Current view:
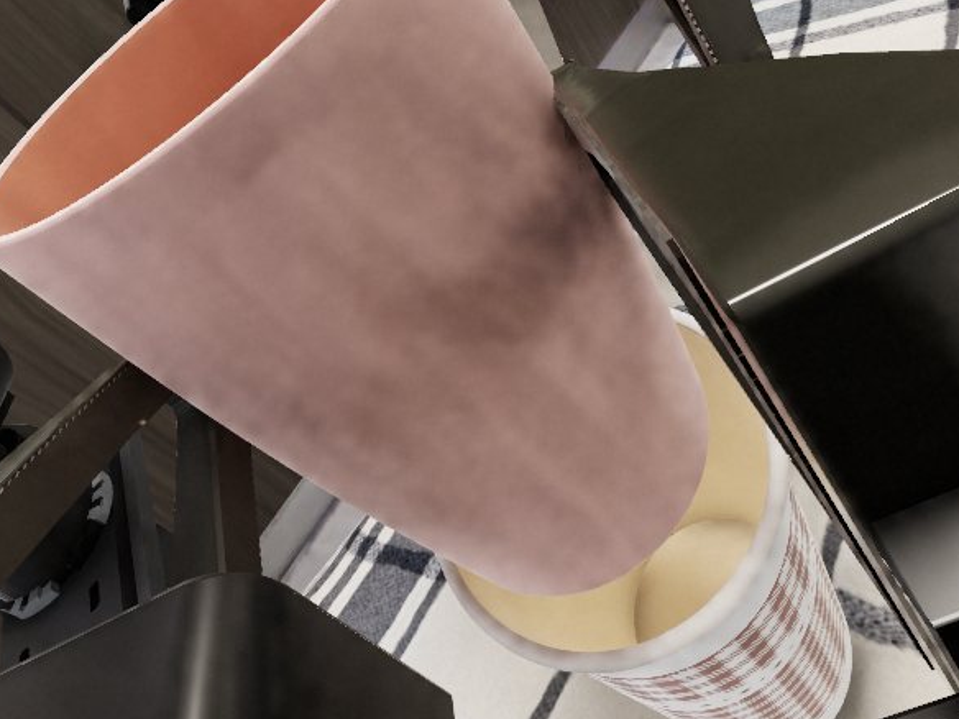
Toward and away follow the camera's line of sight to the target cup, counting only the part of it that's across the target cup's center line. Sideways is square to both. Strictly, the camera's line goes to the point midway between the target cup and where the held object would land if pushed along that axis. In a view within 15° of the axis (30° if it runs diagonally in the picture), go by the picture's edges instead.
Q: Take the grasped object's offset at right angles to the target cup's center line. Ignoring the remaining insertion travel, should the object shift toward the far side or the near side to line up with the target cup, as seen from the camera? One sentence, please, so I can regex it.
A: It should shift toward the near side.
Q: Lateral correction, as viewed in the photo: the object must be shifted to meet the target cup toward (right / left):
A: Right
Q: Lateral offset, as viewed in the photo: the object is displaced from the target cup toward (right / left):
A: Left
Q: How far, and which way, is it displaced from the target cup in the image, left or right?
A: 1.4 mm left
